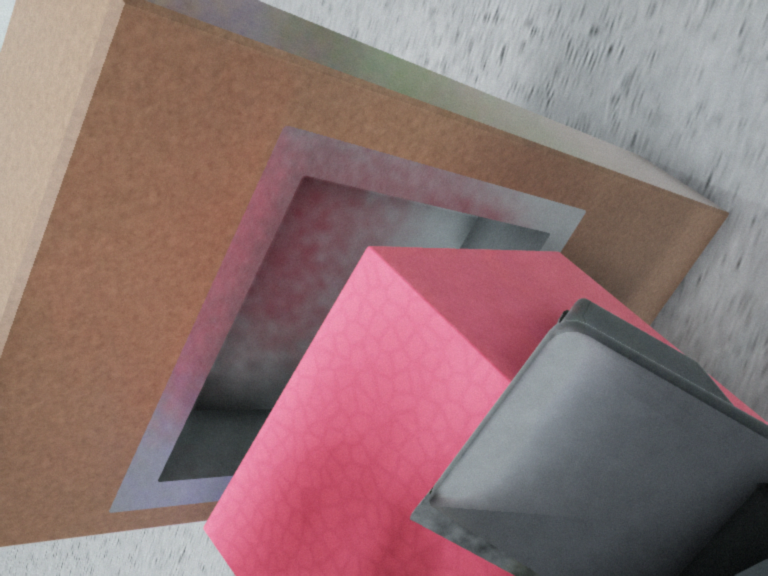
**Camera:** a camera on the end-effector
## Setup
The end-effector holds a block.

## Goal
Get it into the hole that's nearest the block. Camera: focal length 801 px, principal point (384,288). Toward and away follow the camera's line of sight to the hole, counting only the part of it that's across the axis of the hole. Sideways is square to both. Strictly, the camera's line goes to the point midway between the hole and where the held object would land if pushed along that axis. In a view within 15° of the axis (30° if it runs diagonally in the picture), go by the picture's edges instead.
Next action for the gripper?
Swing the block's rear end 3° left and 11° closer to the camera, pivoting on its leading end. Then guide it straight in.
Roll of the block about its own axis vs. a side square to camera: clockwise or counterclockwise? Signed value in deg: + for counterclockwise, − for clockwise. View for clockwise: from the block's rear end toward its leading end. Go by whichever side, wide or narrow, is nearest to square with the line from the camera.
31
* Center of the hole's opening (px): (367,349)
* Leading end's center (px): (394,377)
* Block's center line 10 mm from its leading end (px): (431,416)
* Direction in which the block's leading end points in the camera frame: [-0.63, -0.62, 0.47]
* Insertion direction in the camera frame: [-0.53, -0.57, 0.63]
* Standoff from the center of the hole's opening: 9.2 mm
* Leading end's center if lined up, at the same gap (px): (393,380)
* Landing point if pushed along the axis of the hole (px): (368,346)
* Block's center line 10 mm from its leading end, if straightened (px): (425,414)
